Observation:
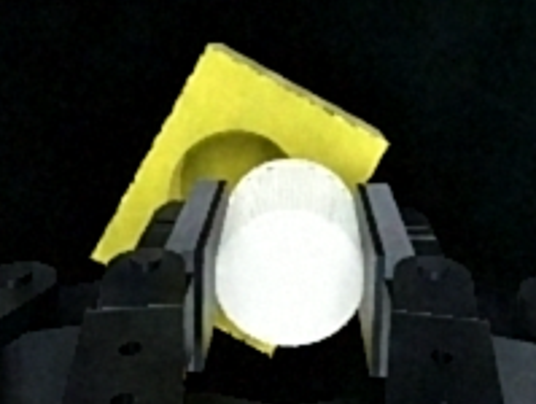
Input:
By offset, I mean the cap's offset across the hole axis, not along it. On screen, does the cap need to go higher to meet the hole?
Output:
Yes
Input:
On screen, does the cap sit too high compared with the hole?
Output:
No
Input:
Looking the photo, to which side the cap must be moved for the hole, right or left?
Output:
Left
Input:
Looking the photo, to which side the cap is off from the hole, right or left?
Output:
Right
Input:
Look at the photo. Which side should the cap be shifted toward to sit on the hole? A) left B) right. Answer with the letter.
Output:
A
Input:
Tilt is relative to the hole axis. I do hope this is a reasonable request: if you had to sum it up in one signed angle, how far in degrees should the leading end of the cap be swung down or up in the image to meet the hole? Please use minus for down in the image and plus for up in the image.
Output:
-12°
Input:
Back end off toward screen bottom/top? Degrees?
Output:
Toward screen bottom, 12°
